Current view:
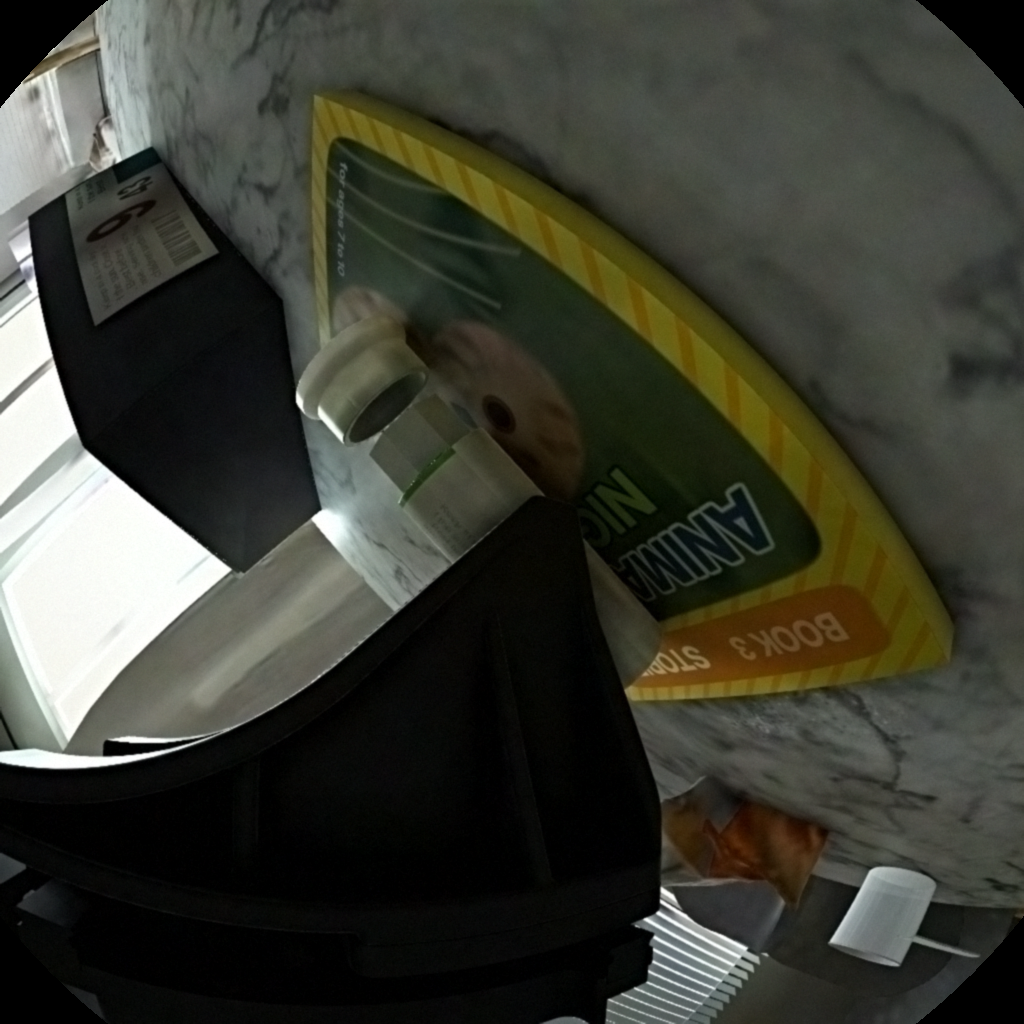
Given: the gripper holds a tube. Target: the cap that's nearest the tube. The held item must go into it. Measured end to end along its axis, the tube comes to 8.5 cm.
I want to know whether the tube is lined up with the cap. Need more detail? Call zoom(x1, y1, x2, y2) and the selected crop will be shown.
zoom(270, 270, 540, 540)
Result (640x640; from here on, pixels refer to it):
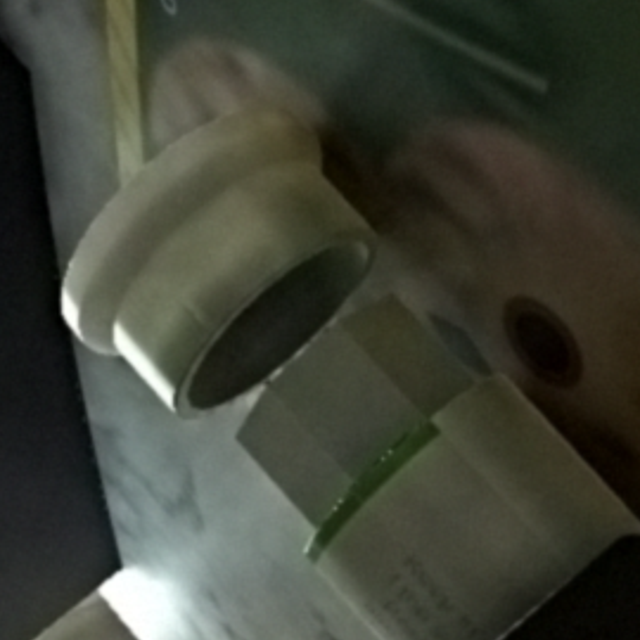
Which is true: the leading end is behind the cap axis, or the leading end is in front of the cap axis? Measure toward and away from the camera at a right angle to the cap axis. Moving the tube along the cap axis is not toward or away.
behind
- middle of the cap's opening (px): (279, 327)
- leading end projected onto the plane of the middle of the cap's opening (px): (282, 330)
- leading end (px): (319, 371)
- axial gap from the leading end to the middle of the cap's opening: 6 mm
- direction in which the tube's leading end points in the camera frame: [-0.67, -0.74, -0.05]
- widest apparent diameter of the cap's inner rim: 237 px
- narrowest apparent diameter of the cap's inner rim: 68 px
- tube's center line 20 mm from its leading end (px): (443, 507)
